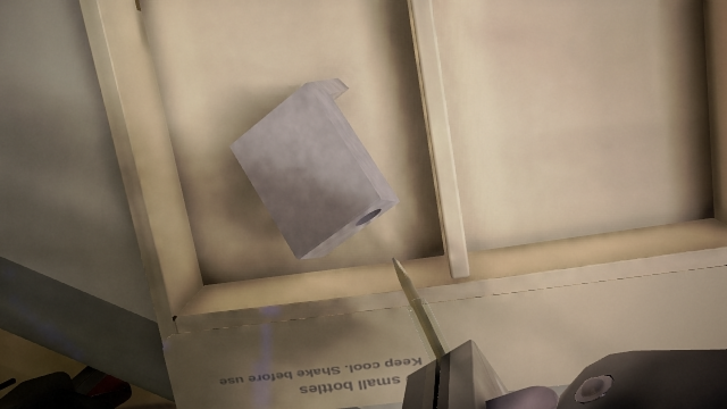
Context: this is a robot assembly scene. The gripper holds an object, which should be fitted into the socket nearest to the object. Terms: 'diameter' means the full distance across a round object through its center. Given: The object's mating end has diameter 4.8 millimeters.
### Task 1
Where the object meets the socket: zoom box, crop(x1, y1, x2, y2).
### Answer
crop(270, 179, 500, 409)
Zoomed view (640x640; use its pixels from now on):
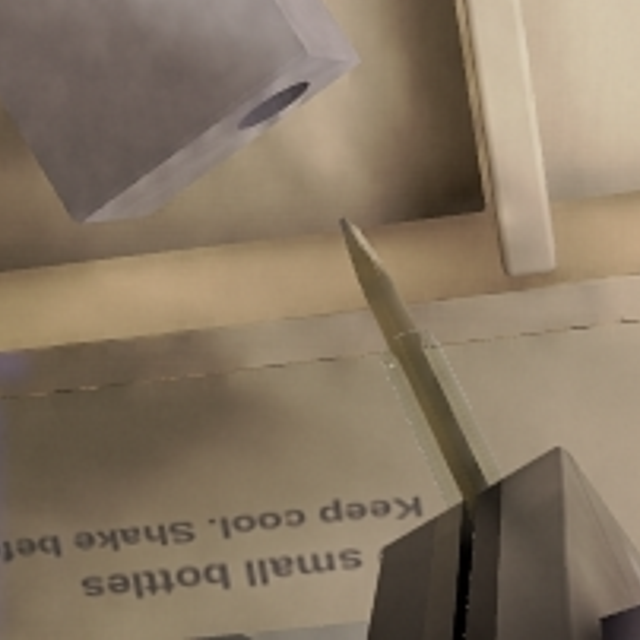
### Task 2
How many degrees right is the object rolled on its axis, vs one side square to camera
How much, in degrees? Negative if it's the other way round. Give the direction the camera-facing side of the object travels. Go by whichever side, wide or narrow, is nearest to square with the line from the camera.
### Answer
-18
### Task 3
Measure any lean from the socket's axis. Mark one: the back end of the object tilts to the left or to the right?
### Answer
left
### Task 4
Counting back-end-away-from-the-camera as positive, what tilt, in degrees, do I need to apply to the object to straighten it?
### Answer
27 degrees
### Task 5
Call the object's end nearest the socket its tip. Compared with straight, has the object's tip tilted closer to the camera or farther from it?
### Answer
Farther from the camera.
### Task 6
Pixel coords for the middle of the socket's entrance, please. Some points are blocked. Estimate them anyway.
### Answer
(273, 105)
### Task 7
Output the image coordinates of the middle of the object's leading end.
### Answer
(348, 223)
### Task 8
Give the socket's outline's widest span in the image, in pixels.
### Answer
84 px
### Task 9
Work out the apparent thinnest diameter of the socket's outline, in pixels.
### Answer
17 px
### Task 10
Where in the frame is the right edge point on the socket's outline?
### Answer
(309, 82)
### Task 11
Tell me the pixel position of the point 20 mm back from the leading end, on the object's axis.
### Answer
(441, 418)
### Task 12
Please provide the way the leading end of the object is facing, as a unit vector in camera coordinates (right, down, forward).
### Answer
[-0.33, -0.70, 0.64]
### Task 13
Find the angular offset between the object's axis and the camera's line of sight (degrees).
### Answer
56 degrees
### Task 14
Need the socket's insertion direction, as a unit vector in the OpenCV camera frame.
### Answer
[-0.52, -0.82, 0.23]
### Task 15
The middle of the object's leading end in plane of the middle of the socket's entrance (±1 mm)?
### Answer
no
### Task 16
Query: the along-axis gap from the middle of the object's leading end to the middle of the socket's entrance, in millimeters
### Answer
12 mm
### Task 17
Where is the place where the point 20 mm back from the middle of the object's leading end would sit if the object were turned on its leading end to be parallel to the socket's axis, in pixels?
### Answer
(479, 429)
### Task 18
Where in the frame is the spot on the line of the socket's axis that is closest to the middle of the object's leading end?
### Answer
(348, 223)
